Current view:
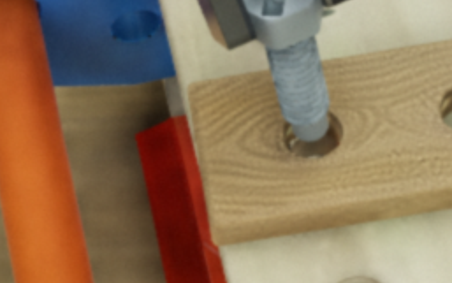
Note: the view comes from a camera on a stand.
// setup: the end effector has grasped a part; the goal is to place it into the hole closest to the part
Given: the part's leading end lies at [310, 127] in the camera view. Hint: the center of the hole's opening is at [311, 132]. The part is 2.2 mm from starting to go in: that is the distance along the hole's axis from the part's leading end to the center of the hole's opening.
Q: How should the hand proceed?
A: Swing the part's rear end 5° right and 2° toward the camera, pivoting on its leading end. Then guide it straight in.
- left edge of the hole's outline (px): [282, 135]
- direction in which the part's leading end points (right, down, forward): [0.22, 0.55, 0.81]
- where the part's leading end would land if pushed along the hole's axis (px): [311, 132]
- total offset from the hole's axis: 0.0002 m
